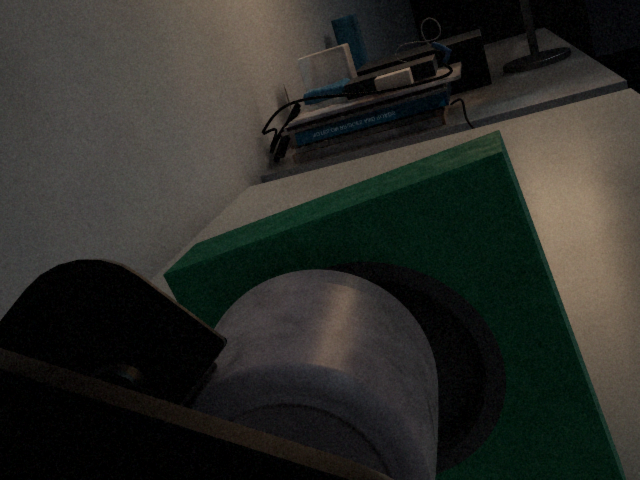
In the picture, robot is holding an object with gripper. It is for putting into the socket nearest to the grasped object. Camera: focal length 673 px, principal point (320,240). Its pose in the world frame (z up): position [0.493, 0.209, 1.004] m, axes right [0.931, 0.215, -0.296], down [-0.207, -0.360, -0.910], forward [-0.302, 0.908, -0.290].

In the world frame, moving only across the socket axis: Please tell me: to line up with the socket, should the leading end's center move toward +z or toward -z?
-z
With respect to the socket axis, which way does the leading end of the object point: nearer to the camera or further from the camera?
Further
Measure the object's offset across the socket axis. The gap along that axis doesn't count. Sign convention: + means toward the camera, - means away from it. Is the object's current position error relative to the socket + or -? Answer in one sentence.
The error is +.
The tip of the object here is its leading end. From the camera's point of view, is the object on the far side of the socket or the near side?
The near side
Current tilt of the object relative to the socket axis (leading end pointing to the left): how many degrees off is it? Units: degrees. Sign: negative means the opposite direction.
4
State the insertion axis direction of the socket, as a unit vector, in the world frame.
[0.00, 1.00, 0.00]
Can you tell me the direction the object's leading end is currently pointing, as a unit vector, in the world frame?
[-0.23, 0.94, -0.24]
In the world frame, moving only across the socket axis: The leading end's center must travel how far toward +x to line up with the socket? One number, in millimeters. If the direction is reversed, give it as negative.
9.8
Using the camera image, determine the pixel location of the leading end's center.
(317,386)
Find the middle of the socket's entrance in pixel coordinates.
(373,378)
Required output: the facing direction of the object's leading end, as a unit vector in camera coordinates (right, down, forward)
[0.06, -0.07, 1.00]
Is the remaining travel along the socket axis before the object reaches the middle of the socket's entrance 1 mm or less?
No
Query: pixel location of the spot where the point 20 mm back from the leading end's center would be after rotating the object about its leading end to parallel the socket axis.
(302,424)
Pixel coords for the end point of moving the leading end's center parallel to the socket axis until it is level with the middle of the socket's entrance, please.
(334,343)
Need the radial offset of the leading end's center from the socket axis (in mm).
19.3 mm
